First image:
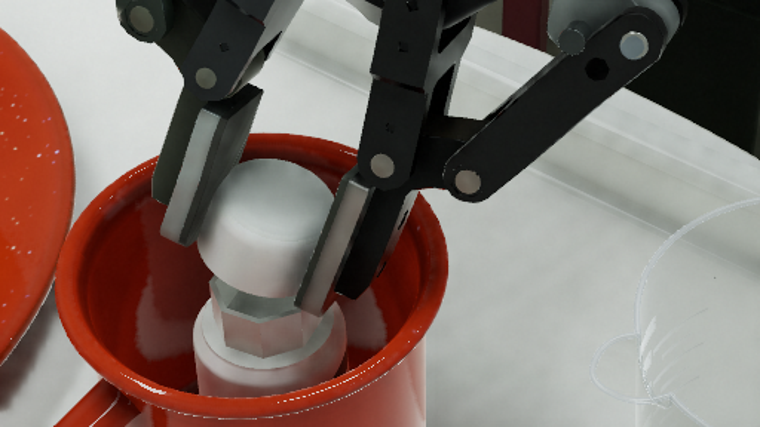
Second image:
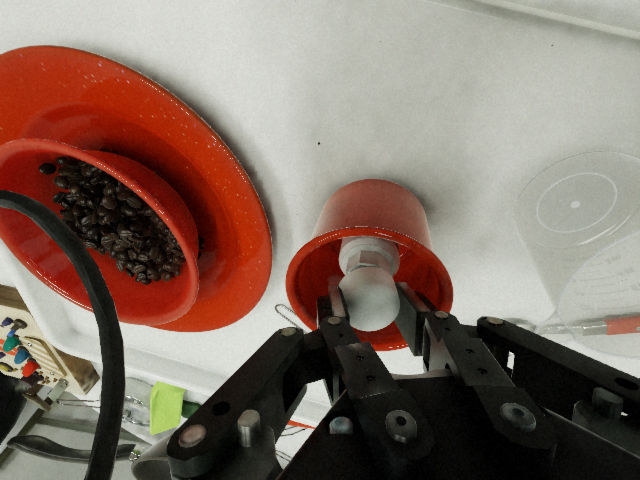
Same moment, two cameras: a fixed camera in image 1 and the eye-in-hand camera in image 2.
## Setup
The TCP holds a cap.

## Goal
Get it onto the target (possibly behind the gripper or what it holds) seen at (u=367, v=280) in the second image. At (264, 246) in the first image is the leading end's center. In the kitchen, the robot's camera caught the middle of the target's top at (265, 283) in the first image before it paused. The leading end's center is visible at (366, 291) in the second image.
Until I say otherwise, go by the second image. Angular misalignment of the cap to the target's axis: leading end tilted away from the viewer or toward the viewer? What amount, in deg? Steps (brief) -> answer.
Leading end at (366, 291)
10 mm back along its center line: (369, 303)
If it were straight, that would be at (364, 304)
The difference has a component of 1.5 px toward the viewer
At about 1.38 px/mm, that's 1.5 / 1.38 = 1.1 mm
Its back end leans asin(1.1 / 10) = 6° that way, so its leading end points away from the viewer
=> 6 degrees away

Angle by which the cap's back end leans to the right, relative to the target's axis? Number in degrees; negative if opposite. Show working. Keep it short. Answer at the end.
Leading end at (366, 291)
10 mm back along its center line: (369, 303)
If it were straight, that would be at (364, 304)
The difference has a component of 4.8 px to the right
At about 1.97 px/mm, that's 4.8 / 1.97 = 2.4 mm
Its back end leans asin(2.4 / 10) = 14° that way, so its leading end points to the left
=> +14

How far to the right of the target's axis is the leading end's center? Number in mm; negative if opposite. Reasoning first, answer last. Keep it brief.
Leading end at (366, 291), target at (367, 280)
Gap along the axis ≈ 10.8 mm
Pushed straight on, it lands at (367, 278)
Its miss has a component of 0.2 px to the left
Scale that way ≈ 1.77 px/mm
Offset = 0.2 / 1.77 = 0.1 mm
=> -0.1

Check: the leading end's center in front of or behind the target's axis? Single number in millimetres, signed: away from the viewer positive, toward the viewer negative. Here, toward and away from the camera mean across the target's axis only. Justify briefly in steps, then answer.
The second image: leading end at (366, 291), target at (367, 280)
The first image: leading end at (264, 246), target at (265, 283)
Let g be the gap along the axis, d the offset away from the second image's camera, and s the offset to the right in the second image
s ≈ -0.1 mm
In the second image it looks 5.9 mm out along the axis: 0.66 g + 0.75 d = 5.9
In the first image it looks 8.5 mm out along the axis: 0.7 g - 0.61 d - 0.38 s = 8.5
Solving: g = 10.7 mm, d = -1.6 mm
=> -1.6
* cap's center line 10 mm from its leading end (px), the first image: (273, 217)
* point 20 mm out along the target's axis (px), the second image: (364, 306)
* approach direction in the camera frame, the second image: [0.19, -0.56, 0.81]
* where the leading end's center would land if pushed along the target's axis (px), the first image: (267, 278)
